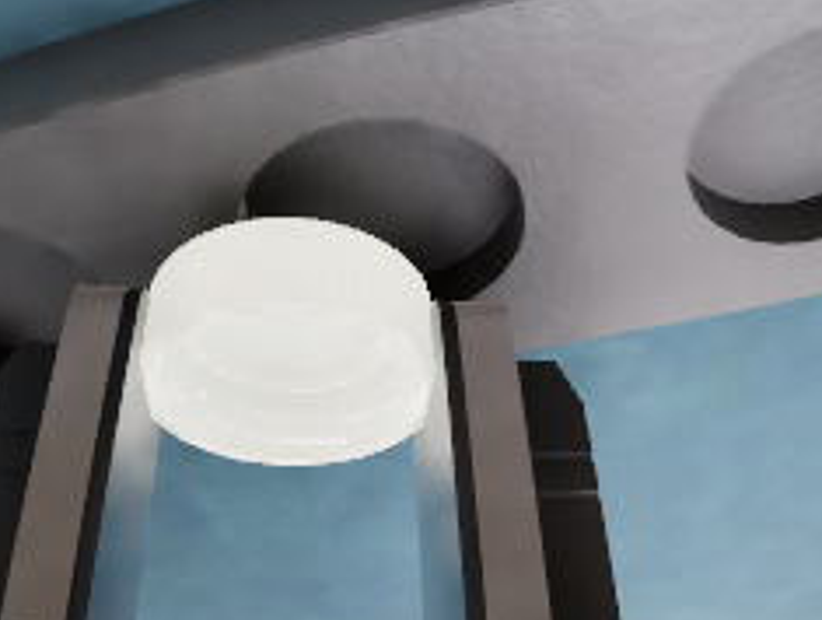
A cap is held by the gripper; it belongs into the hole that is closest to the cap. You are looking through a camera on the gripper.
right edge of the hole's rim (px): (524, 230)
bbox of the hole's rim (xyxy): [238, 117, 525, 322]
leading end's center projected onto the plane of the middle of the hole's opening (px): (291, 260)
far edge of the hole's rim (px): (378, 322)
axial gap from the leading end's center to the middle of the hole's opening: 0.0064 m
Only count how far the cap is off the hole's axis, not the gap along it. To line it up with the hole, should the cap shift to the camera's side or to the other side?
the camera's side
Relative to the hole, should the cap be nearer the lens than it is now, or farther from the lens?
Nearer
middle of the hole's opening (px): (382, 230)
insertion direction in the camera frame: [0.01, -0.75, 0.66]
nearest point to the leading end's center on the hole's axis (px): (384, 275)
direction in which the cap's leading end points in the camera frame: [0.02, -0.80, 0.60]
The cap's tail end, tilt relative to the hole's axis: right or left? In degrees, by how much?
left, 1°
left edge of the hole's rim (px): (238, 231)
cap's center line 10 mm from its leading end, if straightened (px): (287, 383)
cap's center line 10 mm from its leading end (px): (286, 387)
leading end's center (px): (290, 305)
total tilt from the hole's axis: 4°
